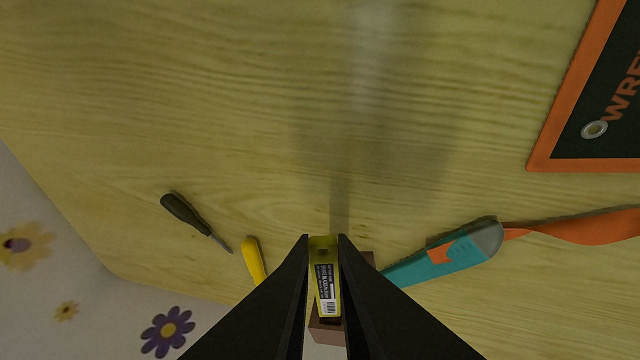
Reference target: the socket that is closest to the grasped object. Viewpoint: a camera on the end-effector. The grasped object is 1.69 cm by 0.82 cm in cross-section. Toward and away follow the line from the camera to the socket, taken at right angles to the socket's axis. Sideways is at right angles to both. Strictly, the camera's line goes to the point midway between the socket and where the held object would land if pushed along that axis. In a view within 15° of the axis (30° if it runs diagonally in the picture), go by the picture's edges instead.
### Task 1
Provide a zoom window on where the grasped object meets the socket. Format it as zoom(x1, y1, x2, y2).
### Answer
zoom(280, 250, 390, 360)
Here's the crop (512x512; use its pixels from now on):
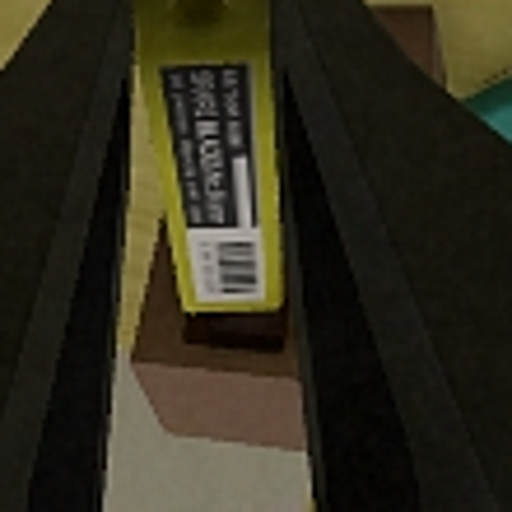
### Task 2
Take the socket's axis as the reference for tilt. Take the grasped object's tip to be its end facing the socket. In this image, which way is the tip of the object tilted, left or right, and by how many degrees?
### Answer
Left, 5 degrees
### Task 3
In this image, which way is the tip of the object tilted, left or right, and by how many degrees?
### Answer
Left, 5 degrees
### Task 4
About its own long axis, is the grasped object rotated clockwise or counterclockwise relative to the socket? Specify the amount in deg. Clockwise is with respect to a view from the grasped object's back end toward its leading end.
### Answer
11 degrees counterclockwise
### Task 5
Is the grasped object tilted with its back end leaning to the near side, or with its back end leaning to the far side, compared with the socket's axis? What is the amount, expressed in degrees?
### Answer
14 degrees to the near side
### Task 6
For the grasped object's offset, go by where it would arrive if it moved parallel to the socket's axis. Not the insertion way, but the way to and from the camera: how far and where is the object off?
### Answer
3.8 mm too far from the camera
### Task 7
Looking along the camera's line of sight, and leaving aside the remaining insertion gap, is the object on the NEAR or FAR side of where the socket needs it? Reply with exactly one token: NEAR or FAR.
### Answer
FAR
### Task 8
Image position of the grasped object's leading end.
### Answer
[231, 286]
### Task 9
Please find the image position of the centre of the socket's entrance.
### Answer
[236, 320]
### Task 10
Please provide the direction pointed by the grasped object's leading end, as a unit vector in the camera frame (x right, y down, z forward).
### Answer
[0.07, 0.74, 0.67]
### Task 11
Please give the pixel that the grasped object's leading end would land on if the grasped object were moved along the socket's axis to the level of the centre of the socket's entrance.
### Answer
[235, 295]
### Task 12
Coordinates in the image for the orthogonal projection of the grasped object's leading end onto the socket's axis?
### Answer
[232, 311]
